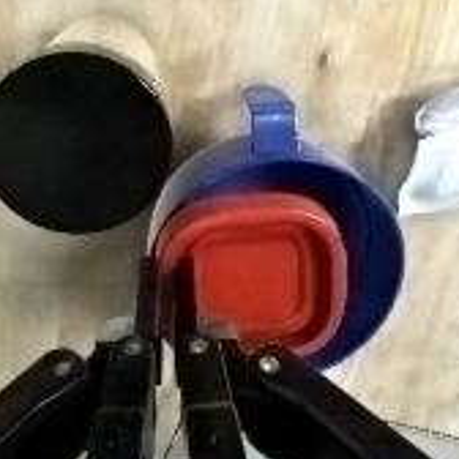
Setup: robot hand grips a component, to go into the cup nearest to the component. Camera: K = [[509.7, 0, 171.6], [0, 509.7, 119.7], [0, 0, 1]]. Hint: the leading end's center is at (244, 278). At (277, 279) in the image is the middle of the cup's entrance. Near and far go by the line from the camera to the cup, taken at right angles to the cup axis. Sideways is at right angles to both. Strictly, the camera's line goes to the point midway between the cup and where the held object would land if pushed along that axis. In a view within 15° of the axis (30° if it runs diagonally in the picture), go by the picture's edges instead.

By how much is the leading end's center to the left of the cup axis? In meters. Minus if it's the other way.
+0.012
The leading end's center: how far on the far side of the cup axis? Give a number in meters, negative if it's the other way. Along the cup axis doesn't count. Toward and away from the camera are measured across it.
-0.016
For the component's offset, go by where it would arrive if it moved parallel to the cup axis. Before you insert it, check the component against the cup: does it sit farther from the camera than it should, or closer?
Closer
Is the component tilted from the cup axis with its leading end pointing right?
yes
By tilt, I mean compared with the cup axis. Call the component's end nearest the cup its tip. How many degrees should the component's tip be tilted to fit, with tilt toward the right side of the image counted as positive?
-4°
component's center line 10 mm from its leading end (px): (248, 296)
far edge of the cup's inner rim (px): (312, 372)
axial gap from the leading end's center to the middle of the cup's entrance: 0.014 m
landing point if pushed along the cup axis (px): (237, 257)
